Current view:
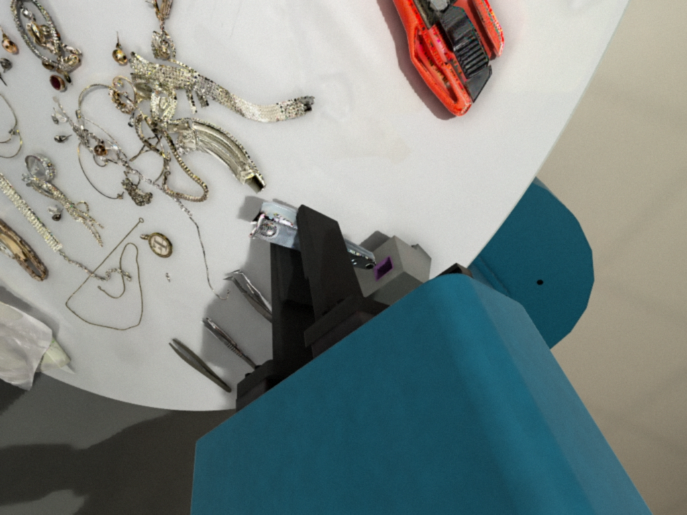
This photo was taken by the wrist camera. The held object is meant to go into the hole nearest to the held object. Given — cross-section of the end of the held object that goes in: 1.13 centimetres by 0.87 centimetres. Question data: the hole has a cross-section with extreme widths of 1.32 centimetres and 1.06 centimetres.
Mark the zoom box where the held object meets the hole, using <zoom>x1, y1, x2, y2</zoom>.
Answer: <zoom>300, 220, 400, 320</zoom>
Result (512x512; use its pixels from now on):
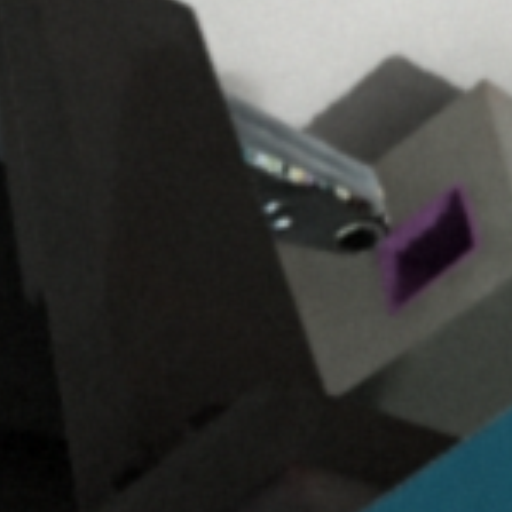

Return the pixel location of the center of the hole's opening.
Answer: (427, 247)

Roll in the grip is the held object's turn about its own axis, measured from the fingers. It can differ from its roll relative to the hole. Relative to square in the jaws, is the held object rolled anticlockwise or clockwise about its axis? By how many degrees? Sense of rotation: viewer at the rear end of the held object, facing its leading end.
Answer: Clockwise, 5°

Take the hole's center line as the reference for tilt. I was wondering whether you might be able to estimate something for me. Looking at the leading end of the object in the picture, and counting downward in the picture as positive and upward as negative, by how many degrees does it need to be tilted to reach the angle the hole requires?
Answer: +6°

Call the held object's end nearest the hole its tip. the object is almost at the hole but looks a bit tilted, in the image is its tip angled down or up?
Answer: its tip is angled up.

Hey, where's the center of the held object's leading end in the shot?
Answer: (376, 224)

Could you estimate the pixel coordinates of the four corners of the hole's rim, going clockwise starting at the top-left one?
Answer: (381, 243), (459, 185), (475, 251), (394, 309)

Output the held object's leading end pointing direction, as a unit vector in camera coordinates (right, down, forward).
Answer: [0.78, 0.32, 0.54]

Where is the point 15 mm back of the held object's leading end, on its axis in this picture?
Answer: (280, 183)

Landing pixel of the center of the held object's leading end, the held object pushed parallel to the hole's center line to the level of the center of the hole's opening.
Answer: (420, 250)

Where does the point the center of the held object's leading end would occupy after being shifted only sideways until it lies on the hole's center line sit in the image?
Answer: (383, 221)
